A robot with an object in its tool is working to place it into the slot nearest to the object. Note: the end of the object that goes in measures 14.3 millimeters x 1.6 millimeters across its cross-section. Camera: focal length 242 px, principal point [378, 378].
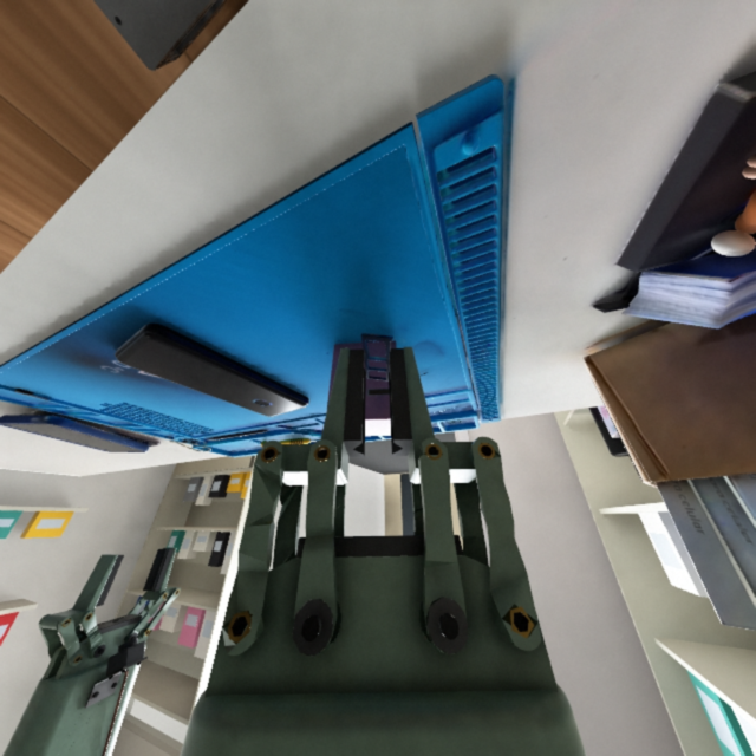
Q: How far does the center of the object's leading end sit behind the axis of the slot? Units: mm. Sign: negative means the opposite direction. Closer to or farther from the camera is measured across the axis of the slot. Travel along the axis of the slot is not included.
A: -6.9
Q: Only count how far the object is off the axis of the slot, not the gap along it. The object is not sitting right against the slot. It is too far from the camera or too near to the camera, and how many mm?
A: Too near to the camera, by 6.9 mm.
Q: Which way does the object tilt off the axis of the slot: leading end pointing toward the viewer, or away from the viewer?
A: toward
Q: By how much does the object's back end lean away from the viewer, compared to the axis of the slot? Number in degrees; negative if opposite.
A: 4
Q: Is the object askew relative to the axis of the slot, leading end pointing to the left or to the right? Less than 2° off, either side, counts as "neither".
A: left
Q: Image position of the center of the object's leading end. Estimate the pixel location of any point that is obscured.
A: [377, 379]
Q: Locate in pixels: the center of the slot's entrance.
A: [380, 391]
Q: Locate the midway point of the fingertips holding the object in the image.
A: [376, 364]
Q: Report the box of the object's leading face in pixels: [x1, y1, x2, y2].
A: [366, 376, 389, 381]
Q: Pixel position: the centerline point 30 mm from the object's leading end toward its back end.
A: [375, 346]
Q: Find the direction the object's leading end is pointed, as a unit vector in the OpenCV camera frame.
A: [0.04, 0.56, 0.83]
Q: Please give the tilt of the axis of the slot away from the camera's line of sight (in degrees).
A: 27°
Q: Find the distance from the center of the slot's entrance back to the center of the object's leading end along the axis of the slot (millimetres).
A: 30.8 mm
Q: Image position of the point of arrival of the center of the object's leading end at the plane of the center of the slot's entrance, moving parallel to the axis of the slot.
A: [381, 400]
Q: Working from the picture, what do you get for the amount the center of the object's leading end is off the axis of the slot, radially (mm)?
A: 6.9 mm
